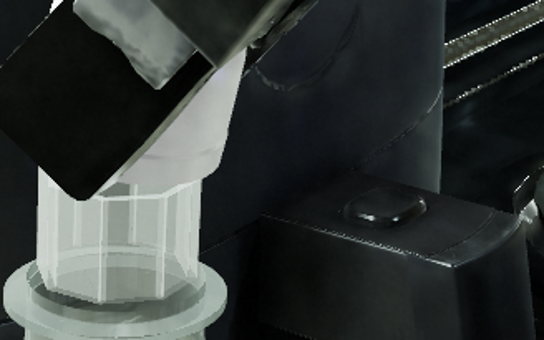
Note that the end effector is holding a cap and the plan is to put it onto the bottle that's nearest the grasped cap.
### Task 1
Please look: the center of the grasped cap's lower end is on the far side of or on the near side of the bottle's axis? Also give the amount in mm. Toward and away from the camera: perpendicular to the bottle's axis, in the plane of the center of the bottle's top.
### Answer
near side, 0.3 mm
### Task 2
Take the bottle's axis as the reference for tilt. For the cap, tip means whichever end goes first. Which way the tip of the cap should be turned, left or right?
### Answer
It should be turned to the right.
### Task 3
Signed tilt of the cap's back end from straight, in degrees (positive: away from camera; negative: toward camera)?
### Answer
-5°
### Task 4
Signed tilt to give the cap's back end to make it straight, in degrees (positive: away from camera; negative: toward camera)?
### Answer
+5°
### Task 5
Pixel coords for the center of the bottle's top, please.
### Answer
(120, 171)
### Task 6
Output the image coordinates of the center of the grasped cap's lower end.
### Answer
(123, 138)
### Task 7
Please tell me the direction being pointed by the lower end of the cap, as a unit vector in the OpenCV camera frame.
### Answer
[-0.33, 0.87, 0.36]
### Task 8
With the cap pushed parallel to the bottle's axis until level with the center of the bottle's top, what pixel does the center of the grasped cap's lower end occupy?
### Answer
(122, 171)
